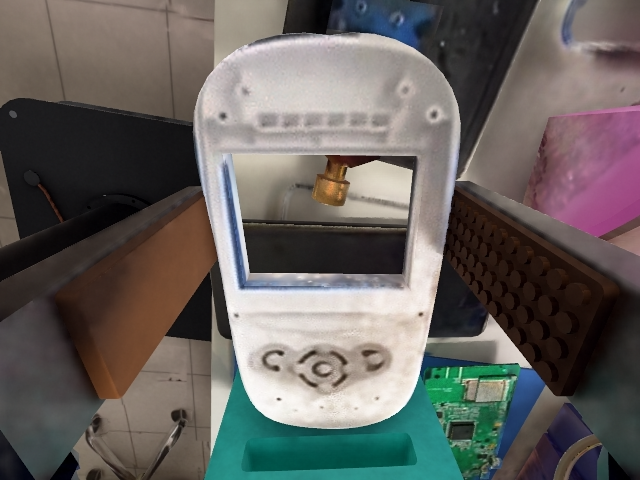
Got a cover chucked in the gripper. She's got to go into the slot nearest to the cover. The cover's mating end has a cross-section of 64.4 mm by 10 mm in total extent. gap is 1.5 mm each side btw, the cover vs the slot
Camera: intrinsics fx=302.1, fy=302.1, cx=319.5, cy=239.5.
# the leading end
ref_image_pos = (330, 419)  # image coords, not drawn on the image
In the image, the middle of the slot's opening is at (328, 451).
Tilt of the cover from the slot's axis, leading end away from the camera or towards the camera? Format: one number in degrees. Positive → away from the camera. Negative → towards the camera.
+1.3

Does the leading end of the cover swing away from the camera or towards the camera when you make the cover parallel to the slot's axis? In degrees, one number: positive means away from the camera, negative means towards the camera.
-1.3

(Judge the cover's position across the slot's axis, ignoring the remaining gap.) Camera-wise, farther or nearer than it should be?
Farther

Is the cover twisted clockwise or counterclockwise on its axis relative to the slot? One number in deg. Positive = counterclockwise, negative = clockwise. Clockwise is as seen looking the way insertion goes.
-1.7

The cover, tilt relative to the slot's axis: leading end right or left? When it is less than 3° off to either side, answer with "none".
none

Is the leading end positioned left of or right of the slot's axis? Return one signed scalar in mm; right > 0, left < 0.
+0.9
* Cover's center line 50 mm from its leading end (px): (329, 317)
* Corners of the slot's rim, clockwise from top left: (246, 438), (409, 432), (419, 465), (239, 472)
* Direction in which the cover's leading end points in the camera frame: [0.02, 0.92, 0.39]
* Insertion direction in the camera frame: [0.03, 0.93, 0.37]
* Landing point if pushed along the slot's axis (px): (330, 434)
